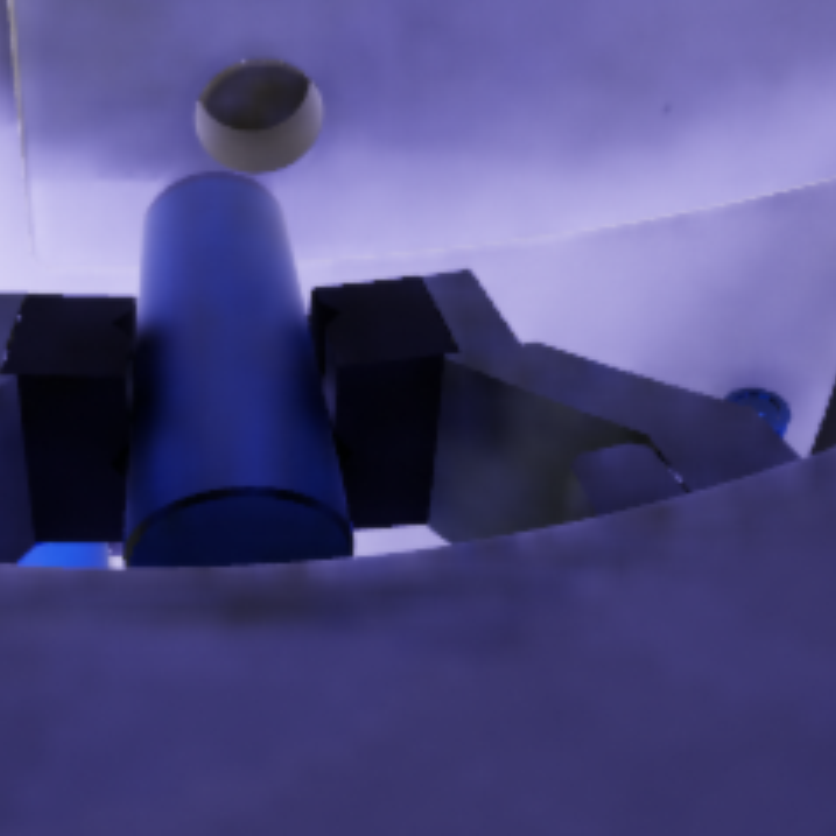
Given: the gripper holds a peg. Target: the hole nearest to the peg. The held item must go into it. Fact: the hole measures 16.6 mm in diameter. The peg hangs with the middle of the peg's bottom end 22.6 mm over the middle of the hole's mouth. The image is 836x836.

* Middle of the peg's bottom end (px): (214, 231)
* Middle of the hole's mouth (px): (259, 118)
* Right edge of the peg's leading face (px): (286, 222)
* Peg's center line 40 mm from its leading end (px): (230, 476)
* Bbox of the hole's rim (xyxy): [195, 60, 322, 173]
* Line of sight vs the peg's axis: 31 degrees
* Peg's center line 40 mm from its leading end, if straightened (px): (227, 479)
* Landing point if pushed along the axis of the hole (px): (209, 145)
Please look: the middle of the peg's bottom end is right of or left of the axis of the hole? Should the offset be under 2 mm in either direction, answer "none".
Left
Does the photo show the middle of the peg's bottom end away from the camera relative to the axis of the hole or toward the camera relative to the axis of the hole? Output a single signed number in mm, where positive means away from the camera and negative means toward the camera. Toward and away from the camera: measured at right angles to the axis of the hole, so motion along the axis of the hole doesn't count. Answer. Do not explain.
3.2
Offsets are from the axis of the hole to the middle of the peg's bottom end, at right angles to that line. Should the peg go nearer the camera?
Yes
